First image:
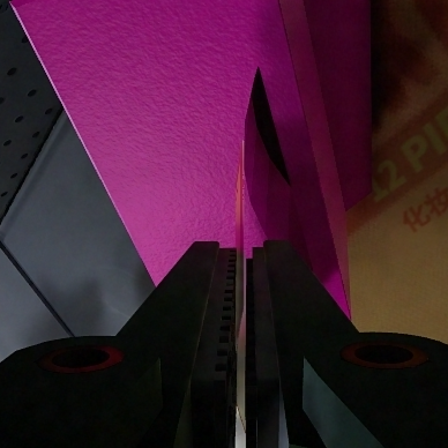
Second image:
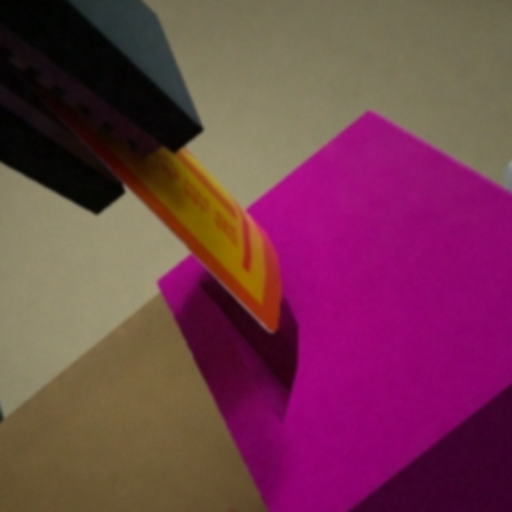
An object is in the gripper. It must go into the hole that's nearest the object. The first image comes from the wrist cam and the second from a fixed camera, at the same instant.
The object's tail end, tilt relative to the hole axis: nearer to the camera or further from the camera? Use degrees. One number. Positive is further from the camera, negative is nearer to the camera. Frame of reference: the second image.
-2

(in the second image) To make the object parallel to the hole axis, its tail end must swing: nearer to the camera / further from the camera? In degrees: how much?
2° further

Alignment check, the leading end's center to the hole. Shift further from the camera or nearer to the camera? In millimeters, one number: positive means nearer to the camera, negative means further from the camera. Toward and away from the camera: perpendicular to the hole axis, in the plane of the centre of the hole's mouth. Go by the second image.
8.5

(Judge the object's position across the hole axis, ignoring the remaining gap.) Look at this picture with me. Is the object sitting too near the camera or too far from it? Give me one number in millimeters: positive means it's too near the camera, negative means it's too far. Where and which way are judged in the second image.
-8.5 mm
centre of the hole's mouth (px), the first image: [271, 197]
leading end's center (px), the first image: [260, 251]
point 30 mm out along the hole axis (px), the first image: [266, 291]
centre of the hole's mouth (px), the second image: [260, 321]
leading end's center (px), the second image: [246, 250]
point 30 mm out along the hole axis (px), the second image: [123, 156]
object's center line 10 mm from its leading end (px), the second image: [200, 202]
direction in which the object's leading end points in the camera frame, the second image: [0.66, 0.66, 0.36]
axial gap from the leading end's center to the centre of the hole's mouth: 6.1 mm
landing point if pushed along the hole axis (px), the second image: [271, 281]
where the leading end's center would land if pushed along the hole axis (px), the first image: [262, 234]
